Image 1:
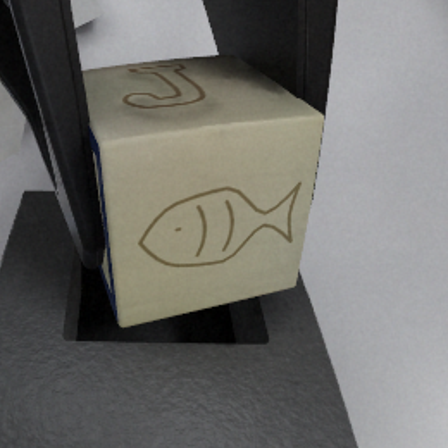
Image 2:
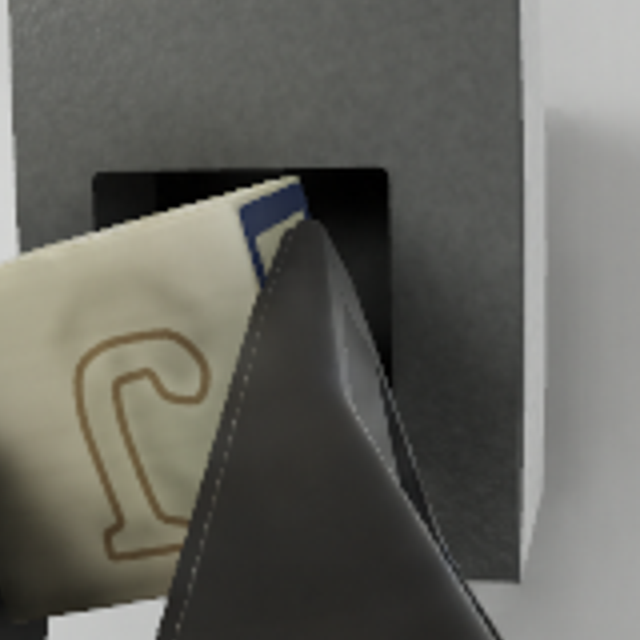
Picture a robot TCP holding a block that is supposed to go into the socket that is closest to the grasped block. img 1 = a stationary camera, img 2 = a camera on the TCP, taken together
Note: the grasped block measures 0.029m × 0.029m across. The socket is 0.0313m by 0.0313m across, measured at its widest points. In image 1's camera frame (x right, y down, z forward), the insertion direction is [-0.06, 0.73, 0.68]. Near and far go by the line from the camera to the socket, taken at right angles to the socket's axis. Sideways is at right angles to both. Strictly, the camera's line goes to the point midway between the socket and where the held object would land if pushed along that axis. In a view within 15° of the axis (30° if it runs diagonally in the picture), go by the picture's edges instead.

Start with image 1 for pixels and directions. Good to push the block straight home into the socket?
No. Tilt the block's rear end 5° right, pivoting on its leading end. Turn it 15° clockwise, as seen from its rear end. Shift the block 3 mm left and 3 mm to the near side. Then push it straight in.
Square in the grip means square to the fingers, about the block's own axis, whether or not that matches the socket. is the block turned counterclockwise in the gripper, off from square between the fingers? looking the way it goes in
yes
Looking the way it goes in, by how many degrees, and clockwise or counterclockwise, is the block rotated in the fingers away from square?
It's rotated 2° counterclockwise away from square.
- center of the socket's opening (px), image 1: [163, 273]
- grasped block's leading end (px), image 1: [182, 252]
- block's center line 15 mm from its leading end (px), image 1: [182, 174]
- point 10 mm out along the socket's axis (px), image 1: [168, 225]
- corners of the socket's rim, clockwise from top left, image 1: [79, 219], [239, 224], [270, 344], [61, 340]
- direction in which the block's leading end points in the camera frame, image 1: [0.03, 0.74, 0.67]
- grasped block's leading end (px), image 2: [202, 352]
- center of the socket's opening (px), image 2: [239, 324]
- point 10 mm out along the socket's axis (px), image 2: [207, 342]
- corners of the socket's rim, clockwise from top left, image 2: [91, 171], [389, 167], [393, 479], [106, 462]
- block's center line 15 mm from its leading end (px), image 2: [161, 387]
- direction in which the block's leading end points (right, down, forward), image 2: [0.20, -0.11, 0.97]
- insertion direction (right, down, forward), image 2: [0.29, -0.11, 0.95]
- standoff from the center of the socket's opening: 3 mm
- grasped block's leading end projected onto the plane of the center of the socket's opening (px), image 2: [211, 346]
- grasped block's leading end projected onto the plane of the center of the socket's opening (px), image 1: [180, 265]
